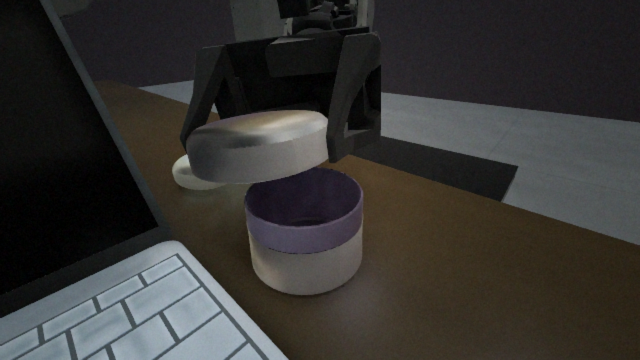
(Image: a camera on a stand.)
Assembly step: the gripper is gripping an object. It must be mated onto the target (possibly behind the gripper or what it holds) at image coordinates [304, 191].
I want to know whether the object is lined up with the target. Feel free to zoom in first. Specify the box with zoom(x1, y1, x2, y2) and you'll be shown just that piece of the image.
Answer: zoom(110, 10, 430, 330)
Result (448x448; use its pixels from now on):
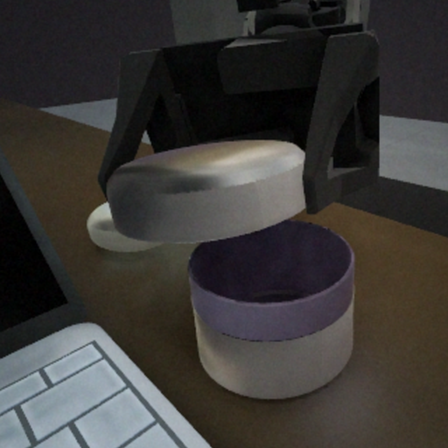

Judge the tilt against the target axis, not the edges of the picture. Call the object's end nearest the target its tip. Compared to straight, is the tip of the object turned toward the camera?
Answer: Yes

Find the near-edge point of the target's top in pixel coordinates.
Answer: (282, 305)

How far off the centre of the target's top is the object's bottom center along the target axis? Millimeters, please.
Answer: 19.2 mm

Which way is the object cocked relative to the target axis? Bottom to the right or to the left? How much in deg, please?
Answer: 4 deg right

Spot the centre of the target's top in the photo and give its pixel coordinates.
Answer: (271, 253)

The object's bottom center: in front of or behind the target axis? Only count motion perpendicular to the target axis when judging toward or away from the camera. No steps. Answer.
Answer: Behind

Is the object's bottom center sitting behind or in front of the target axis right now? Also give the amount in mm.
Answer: 5.8 mm behind

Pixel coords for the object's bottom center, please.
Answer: (218, 205)

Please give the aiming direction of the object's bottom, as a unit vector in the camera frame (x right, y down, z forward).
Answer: [0.09, 0.91, 0.40]

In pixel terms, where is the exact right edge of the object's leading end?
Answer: (312, 192)

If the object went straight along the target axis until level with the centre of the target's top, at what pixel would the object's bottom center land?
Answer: (223, 251)
